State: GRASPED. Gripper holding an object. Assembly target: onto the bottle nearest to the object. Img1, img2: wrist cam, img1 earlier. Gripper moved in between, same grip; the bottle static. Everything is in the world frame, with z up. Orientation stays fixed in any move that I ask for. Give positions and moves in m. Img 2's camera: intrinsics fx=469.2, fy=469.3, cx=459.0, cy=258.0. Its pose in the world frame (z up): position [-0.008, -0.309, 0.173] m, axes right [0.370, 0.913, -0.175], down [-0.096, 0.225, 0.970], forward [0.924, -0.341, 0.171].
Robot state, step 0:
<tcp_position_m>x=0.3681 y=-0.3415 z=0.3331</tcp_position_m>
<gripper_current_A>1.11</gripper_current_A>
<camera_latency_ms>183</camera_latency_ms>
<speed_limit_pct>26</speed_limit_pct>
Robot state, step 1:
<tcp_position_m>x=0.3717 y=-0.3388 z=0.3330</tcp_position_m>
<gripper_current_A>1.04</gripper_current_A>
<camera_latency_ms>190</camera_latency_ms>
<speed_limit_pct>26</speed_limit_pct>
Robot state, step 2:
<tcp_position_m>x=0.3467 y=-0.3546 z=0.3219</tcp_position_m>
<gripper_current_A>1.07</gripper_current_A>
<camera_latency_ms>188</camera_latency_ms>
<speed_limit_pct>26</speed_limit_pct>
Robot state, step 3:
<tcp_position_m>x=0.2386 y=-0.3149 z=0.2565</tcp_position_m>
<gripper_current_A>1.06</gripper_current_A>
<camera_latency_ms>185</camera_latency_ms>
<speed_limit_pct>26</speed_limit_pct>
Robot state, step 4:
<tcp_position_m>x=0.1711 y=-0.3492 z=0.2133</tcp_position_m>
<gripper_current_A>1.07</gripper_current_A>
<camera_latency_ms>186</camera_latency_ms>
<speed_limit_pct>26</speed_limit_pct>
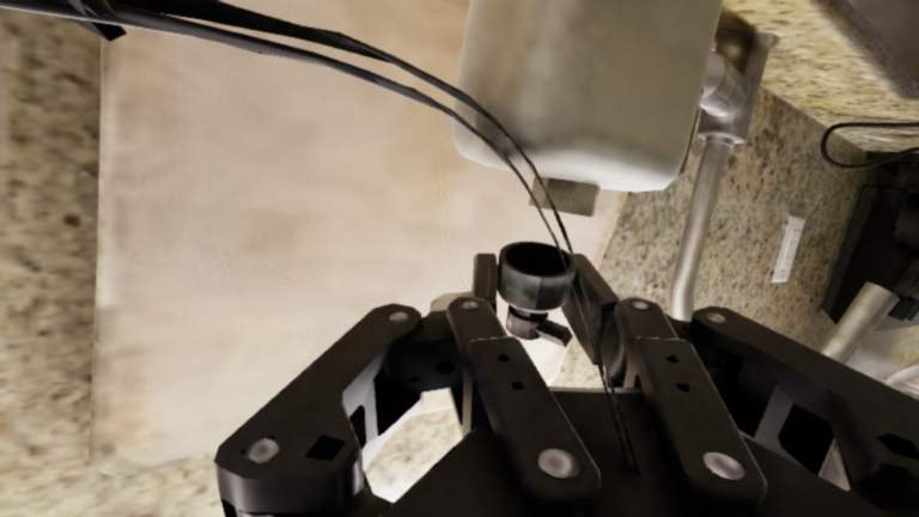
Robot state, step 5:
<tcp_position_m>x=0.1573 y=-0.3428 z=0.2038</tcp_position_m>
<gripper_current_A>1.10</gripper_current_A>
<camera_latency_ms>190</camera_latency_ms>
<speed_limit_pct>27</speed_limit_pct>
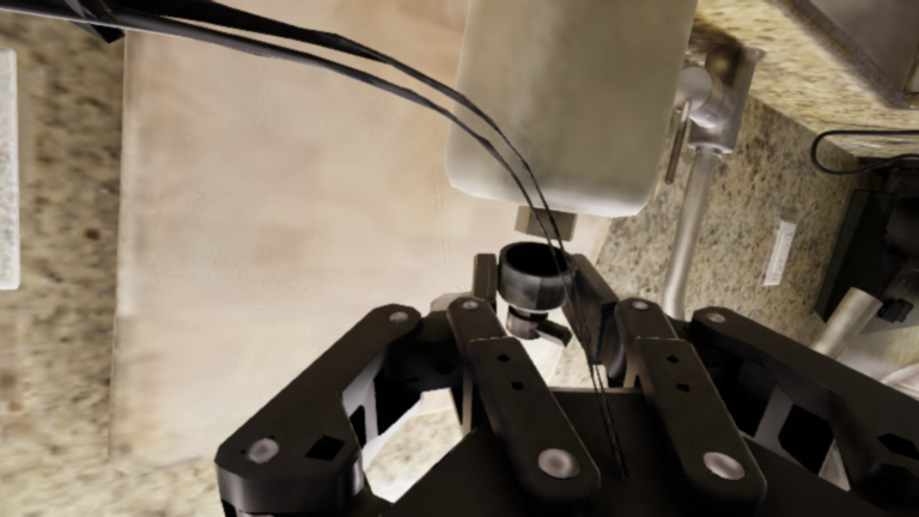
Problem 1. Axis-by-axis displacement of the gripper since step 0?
x=-0.2108 y=-0.0013 z=-0.1293

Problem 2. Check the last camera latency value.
190 ms
